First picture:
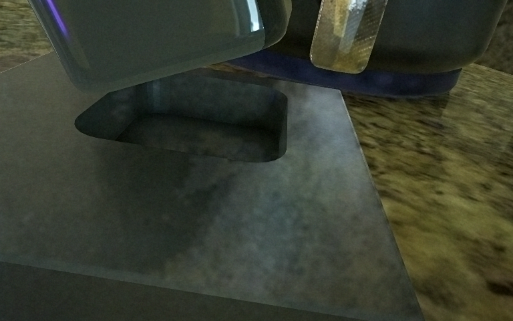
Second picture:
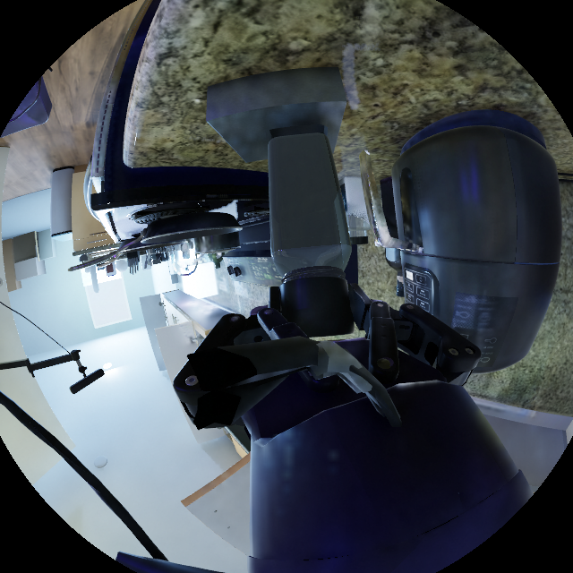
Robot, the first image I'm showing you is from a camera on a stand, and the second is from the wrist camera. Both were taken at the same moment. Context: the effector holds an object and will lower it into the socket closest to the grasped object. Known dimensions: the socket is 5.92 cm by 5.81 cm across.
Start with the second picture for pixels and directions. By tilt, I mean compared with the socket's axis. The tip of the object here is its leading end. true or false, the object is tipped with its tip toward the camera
false

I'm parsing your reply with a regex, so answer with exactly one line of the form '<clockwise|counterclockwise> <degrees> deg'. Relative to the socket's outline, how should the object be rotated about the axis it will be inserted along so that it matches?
counterclockwise 2 deg

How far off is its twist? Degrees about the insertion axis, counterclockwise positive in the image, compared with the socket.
-2
